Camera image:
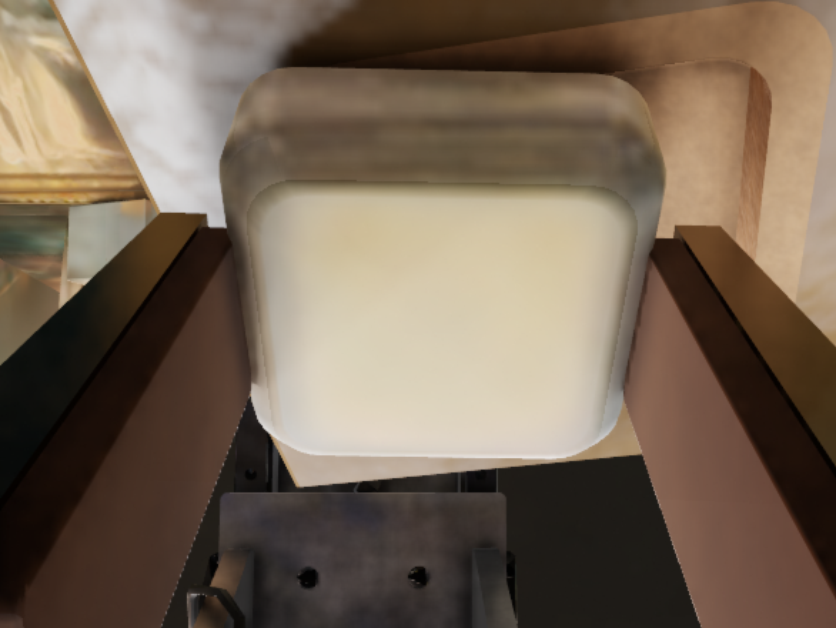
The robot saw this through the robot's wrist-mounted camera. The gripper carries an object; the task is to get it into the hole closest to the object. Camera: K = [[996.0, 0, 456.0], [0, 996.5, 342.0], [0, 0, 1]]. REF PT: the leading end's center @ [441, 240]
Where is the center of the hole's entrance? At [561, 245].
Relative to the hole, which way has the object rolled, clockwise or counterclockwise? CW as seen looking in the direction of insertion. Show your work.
Across its leading end, its midline runs from [253, 235] to [627, 244]
Matched to the hole, that would run from [259, 263] to [629, 216]
So it's rolled about 11° clockwise
Answer: Clockwise

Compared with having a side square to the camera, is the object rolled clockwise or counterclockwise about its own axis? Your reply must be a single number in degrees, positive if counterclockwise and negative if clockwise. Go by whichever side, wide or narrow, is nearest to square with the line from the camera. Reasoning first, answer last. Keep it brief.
Across its leading end, its midline runs from [253, 235] to [627, 244]
Square to the camera, that would run from [253, 236] to [627, 243]
So it's rolled about 0°
Answer: 0

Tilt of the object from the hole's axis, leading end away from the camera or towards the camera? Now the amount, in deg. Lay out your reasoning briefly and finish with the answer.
Leading end at [441, 240]
10 mm back along its center line: [440, 310]
If it were straight, that would be at [441, 323]
The difference has a component of 11.5 px towards the camera
At about 8.1 px/mm, that's 11.5 / 8.1 = 1.4 mm
Its back end leans asin(1.4 / 10) = 8° that way, so its leading end points away from the camera
Answer: 8 degrees away

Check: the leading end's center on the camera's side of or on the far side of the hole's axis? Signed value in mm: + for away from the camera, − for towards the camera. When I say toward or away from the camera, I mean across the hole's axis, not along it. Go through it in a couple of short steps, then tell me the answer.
Leading end at [441, 240], hole at [561, 245]
Gap along the axis ≈ 3.8 mm
Pushed straight in, it lands at [441, 211]
Its miss has a component of 41.8 px towards the camera
Scale that way ≈ 7.8 px/mm
Offset = 41.8 / 7.8 = 5.4 mm
Answer: -5.4
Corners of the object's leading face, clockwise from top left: [230, 57], [658, 69], [603, 380], [270, 373]
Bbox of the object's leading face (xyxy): [230, 57, 658, 380]
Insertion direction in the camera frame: [-0.01, -0.76, 0.65]
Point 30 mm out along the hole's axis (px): [594, 518]
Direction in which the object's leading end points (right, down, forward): [0.00, -0.66, 0.75]
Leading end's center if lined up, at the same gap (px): [564, 273]
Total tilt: 8 degrees
